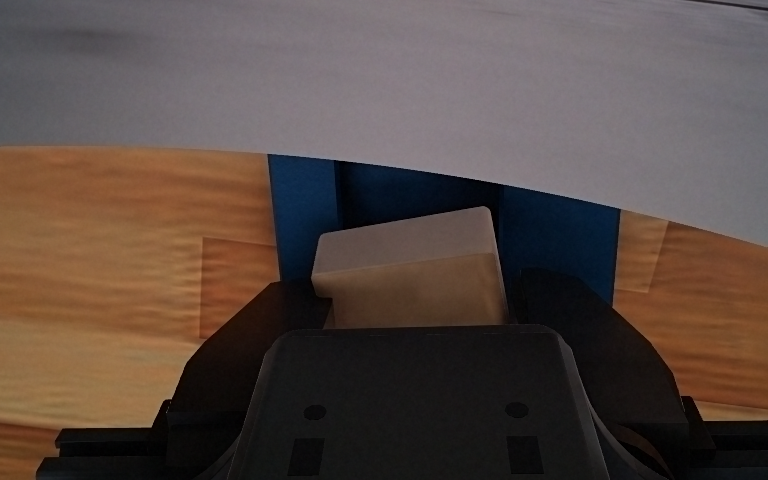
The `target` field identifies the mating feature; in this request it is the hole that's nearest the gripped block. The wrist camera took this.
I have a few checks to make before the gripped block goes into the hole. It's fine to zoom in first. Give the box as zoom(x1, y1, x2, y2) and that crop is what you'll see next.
zoom(190, 0, 650, 460)
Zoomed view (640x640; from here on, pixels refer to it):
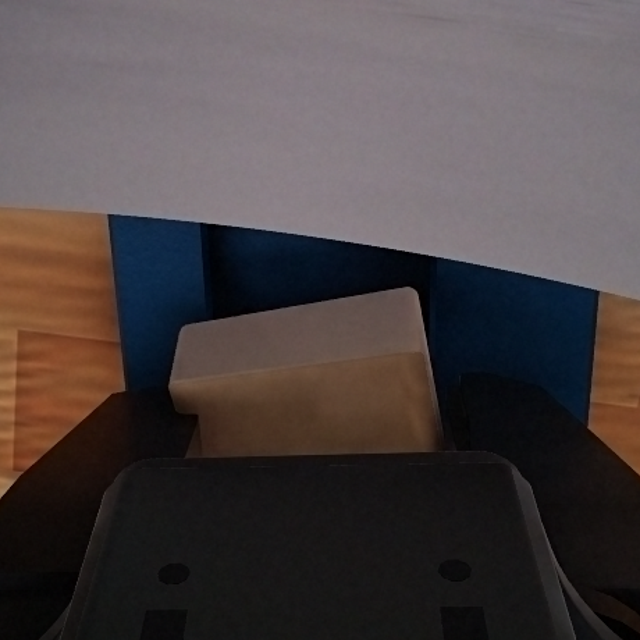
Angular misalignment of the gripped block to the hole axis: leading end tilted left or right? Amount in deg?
right, 1 degree
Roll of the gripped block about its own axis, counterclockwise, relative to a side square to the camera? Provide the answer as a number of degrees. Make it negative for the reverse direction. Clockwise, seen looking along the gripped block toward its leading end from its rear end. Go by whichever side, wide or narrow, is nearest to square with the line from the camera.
12
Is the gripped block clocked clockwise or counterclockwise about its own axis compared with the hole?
counterclockwise
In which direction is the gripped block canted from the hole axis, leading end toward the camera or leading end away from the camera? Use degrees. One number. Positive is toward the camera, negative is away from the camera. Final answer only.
7
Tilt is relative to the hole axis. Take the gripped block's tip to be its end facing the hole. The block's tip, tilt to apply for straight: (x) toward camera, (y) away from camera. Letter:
y
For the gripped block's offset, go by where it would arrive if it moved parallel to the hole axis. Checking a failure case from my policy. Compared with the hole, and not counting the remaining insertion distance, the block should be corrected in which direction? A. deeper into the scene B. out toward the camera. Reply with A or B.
B
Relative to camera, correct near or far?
Near
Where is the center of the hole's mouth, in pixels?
(319, 282)
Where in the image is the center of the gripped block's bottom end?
(319, 401)
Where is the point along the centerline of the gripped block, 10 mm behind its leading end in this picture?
(318, 448)
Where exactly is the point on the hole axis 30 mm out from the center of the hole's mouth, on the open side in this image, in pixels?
(320, 383)
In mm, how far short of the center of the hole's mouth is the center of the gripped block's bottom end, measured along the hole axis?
15 mm
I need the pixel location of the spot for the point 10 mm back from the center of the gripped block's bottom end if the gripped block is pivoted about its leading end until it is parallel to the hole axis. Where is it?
(319, 440)
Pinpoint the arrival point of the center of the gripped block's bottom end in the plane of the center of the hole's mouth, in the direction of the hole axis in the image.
(318, 351)
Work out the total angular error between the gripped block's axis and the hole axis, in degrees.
7 degrees
